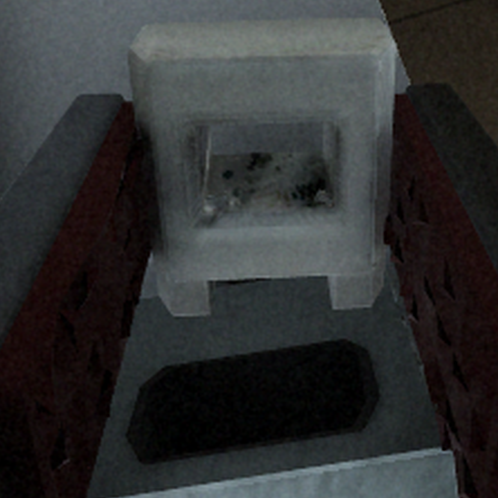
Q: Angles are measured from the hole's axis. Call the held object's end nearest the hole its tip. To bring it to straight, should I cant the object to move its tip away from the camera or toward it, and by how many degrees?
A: Tip toward the camera, 9°
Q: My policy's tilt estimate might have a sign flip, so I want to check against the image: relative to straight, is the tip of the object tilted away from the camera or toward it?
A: The tip is tilted away from the camera.
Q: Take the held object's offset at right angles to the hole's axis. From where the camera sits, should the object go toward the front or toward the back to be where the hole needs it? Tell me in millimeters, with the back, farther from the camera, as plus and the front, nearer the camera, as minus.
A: -1 mm
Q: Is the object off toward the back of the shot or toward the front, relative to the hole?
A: Toward the back
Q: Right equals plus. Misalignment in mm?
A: 5 mm
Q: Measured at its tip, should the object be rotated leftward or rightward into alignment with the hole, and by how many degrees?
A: Rightward, 6°
